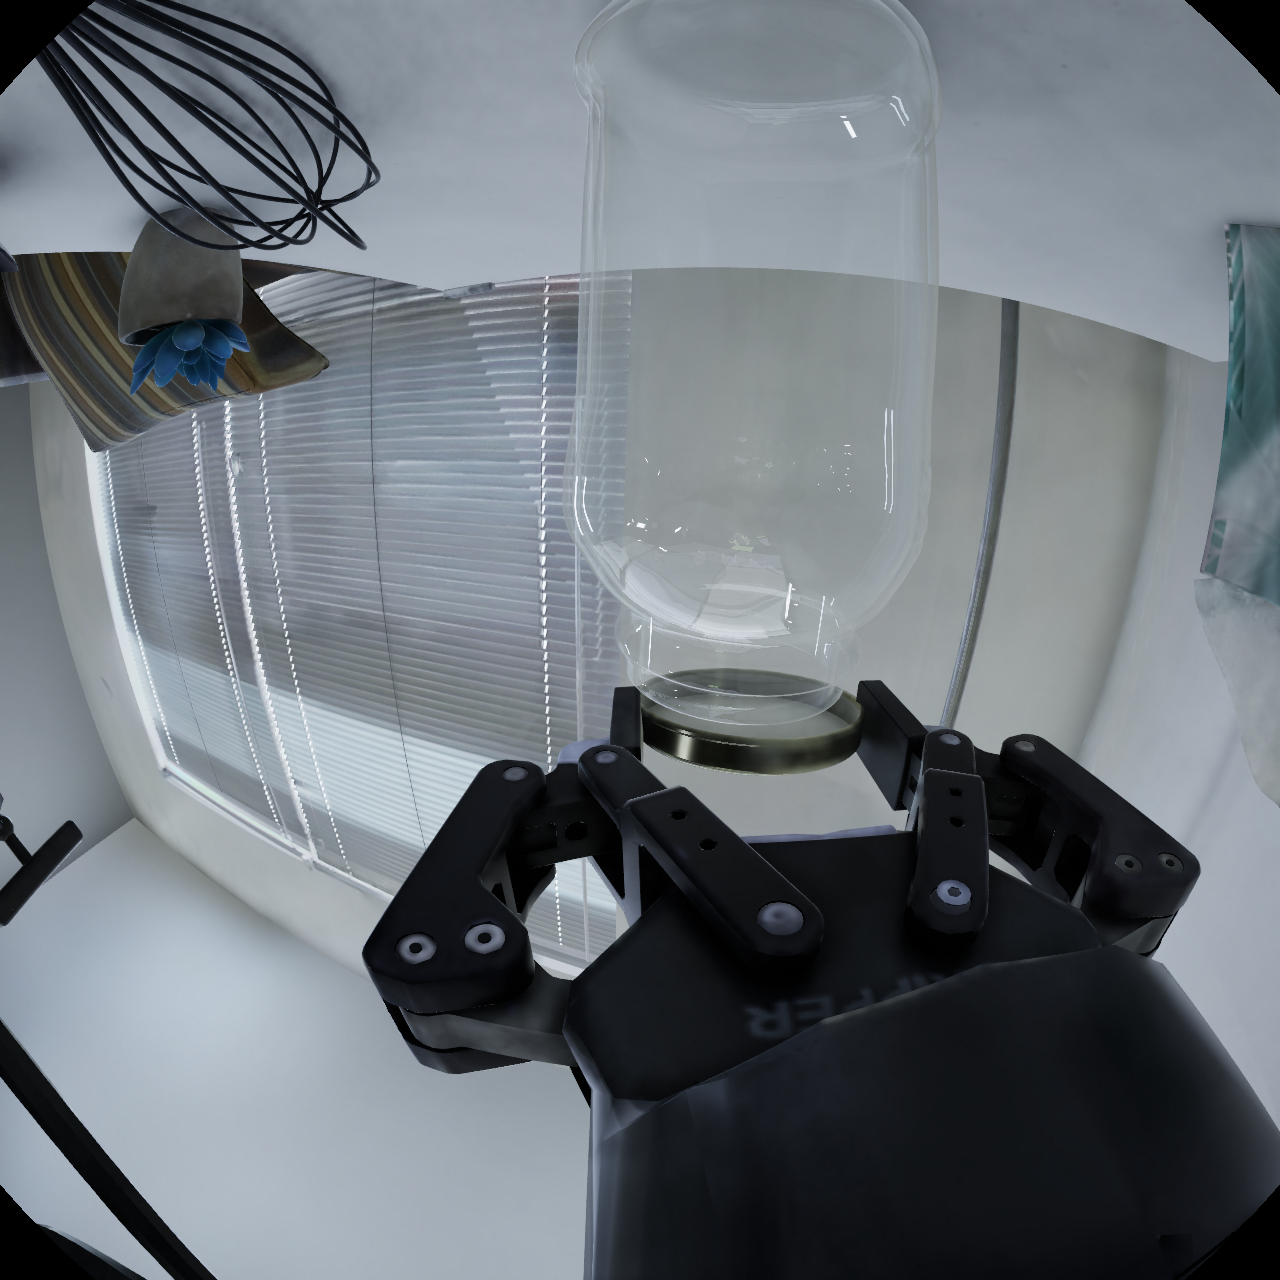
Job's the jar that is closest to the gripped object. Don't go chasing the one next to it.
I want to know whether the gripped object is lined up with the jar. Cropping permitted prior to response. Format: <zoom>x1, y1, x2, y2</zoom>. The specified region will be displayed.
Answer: <zoom>550, 460, 940, 850</zoom>
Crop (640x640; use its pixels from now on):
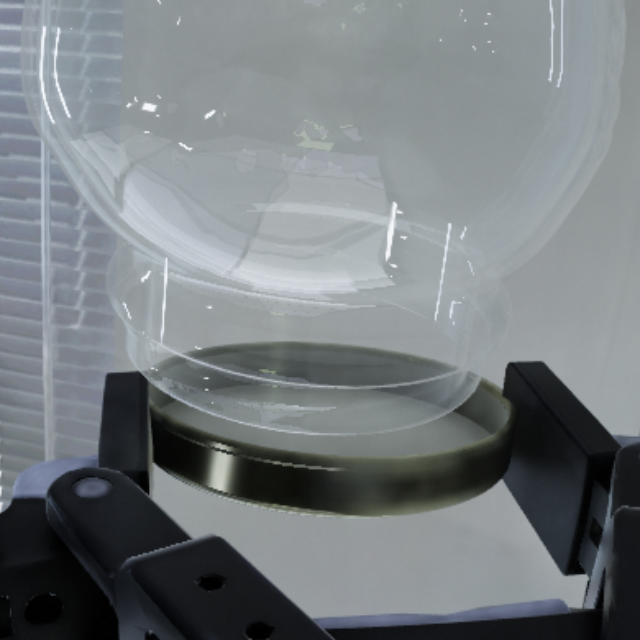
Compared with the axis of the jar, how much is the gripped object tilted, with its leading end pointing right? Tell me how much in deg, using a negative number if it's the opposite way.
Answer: -3
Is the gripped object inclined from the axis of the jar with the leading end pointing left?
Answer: Yes
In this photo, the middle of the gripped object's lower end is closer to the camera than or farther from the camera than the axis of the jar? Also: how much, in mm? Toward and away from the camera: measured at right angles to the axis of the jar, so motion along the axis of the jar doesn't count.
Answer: 10 mm farther
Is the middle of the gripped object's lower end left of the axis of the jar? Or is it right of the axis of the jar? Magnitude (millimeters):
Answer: 5 mm right
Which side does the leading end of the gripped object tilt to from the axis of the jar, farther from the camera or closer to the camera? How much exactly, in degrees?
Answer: 11 degrees farther
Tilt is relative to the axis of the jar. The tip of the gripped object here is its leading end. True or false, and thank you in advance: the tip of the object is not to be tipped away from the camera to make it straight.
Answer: True
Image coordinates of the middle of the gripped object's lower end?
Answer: (328, 388)
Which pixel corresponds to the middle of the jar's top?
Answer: (303, 345)
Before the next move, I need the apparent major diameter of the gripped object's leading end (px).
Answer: 381
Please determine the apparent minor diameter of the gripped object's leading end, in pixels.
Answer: 115
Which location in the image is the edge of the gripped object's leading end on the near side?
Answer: (321, 456)
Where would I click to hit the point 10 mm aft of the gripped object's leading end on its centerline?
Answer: (324, 442)
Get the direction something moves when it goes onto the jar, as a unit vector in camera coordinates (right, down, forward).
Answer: [0.03, -0.92, -0.39]
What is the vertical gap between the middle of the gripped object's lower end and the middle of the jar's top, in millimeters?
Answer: 12
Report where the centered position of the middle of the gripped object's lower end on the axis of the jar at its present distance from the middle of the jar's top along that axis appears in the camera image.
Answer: (295, 412)
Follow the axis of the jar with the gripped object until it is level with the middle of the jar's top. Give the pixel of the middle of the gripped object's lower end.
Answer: (336, 324)
